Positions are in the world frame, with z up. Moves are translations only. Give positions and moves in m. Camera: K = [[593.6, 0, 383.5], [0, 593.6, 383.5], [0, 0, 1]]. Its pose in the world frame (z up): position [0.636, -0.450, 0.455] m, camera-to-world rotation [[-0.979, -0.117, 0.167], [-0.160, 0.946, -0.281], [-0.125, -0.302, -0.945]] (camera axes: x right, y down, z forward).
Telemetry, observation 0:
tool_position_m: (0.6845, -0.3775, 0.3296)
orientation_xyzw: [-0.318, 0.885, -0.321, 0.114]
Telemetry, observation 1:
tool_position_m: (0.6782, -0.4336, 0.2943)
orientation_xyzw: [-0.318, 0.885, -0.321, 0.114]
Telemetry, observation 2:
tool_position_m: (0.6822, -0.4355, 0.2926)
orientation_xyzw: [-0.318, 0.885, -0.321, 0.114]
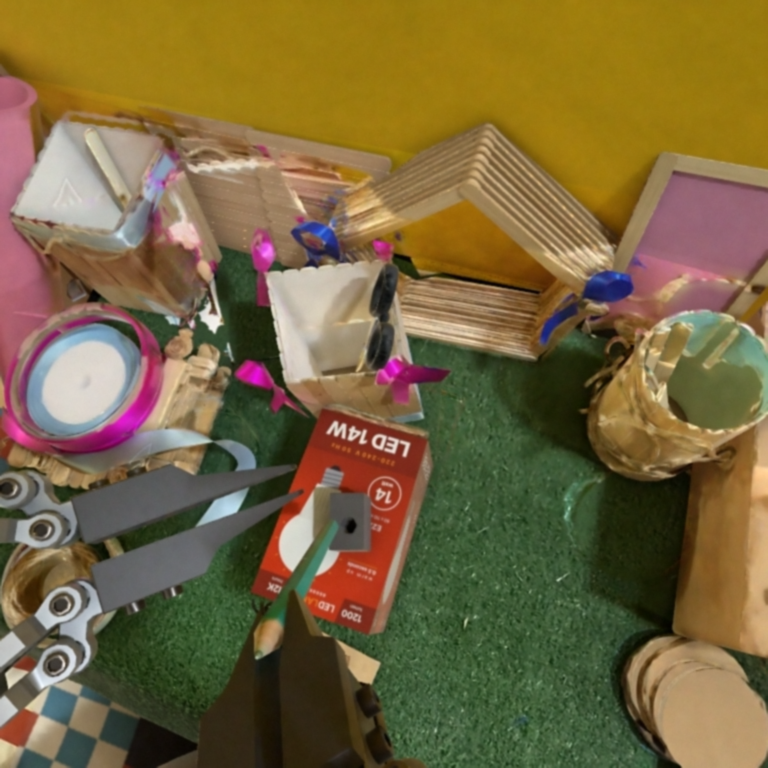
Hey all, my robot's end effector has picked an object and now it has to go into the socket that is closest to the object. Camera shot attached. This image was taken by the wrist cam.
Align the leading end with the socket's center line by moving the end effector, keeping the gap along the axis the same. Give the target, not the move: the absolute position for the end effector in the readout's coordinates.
(0.6799, -0.4389, 0.2926)
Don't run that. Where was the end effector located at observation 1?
(0.6782, -0.4336, 0.2943)
